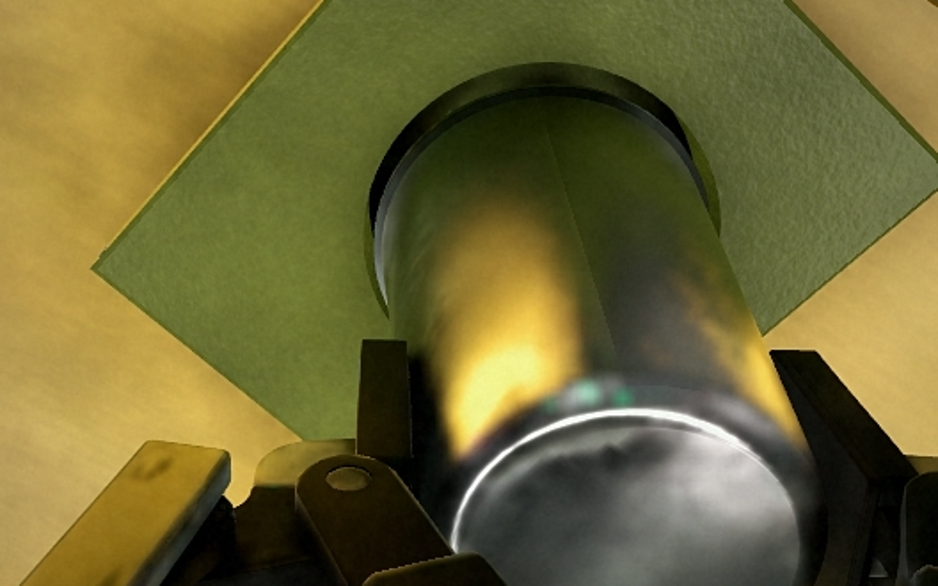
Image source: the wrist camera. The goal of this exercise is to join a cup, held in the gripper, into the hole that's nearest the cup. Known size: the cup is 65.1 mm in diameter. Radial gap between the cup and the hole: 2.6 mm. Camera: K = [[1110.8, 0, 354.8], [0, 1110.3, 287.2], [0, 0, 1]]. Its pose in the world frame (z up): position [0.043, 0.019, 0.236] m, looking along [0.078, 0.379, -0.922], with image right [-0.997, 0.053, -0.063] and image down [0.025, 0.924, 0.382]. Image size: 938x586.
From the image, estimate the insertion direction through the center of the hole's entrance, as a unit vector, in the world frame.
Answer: [0.00, 0.00, -1.00]
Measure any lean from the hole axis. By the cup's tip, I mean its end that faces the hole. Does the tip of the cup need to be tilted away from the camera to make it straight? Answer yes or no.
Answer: yes
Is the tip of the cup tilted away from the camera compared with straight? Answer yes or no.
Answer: no
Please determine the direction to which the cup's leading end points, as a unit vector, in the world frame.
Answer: [0.02, -0.09, -1.00]
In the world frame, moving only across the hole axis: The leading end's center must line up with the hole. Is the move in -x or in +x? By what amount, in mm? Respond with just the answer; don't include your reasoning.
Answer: -x, 0.3 mm
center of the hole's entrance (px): (539, 239)
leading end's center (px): (539, 244)
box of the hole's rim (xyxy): [363, 62, 719, 395]
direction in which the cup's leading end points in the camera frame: [0.03, -0.46, 0.89]
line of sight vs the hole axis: 21 degrees
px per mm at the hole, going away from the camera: 4.7
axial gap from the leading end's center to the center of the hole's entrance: 3.6 mm
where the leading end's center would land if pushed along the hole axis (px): (538, 238)
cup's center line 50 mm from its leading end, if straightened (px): (569, 356)
